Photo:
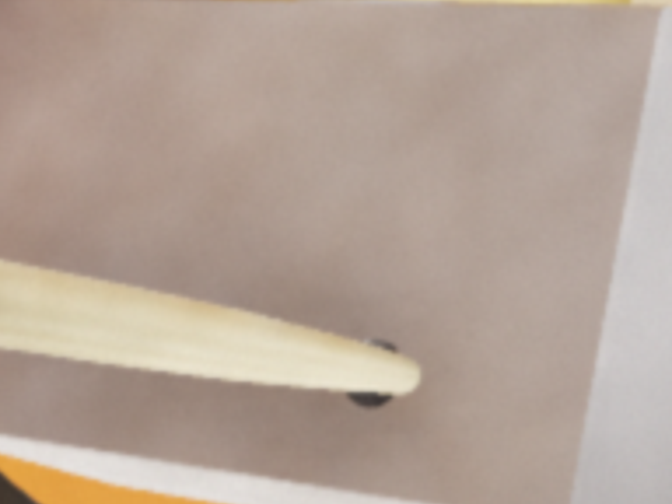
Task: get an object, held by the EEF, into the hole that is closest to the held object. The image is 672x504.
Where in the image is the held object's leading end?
(410, 376)
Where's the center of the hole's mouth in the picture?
(372, 373)
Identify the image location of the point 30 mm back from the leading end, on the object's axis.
(117, 326)
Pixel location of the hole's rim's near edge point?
(400, 384)
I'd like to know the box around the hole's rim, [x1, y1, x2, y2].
[342, 338, 403, 408]
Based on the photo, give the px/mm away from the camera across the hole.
11.4
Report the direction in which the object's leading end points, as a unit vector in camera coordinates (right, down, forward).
[0.71, 0.13, 0.69]
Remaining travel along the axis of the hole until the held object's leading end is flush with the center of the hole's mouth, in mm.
2.9 mm
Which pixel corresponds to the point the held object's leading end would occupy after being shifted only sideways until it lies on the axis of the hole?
(352, 365)
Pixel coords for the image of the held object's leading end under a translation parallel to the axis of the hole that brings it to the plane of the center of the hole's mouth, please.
(429, 383)
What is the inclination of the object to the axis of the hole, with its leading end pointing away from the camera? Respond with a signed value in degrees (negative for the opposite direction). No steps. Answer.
-7
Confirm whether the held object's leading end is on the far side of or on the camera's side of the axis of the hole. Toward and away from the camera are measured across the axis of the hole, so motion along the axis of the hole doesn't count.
Camera's side
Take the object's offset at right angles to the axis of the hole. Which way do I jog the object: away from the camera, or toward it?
away
